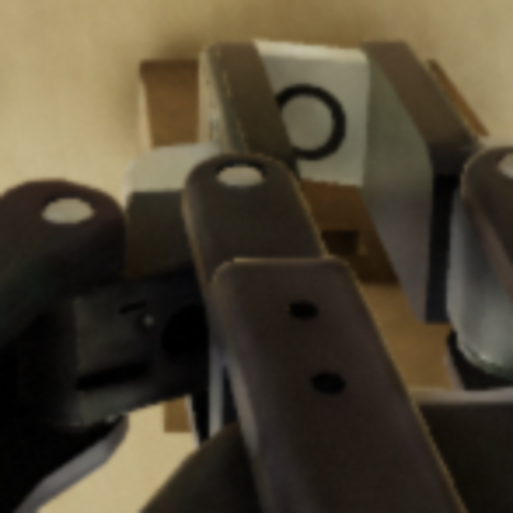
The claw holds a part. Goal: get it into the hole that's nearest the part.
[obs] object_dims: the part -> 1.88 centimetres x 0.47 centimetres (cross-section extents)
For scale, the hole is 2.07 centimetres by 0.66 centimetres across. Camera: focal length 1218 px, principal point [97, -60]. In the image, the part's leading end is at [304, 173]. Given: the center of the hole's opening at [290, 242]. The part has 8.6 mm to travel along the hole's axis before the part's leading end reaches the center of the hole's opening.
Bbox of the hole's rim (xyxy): [215, 230, 369, 255]
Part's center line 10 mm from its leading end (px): [307, 109]
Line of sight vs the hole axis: 60°
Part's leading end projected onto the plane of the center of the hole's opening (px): [301, 226]
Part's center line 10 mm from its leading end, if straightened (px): [308, 108]
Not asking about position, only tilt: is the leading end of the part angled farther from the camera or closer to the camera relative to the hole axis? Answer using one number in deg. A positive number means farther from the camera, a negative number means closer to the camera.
+1
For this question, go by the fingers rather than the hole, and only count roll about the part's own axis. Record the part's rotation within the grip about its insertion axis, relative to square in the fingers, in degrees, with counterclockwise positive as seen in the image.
-17°
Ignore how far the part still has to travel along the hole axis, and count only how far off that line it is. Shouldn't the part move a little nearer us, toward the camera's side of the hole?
Yes
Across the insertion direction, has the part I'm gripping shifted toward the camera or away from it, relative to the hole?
It has shifted away from the camera.
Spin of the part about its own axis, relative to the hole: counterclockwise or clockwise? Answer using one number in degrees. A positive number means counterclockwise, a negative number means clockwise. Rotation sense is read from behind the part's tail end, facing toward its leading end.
-17
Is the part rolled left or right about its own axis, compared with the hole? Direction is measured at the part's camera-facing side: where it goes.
Left
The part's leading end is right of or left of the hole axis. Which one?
Right
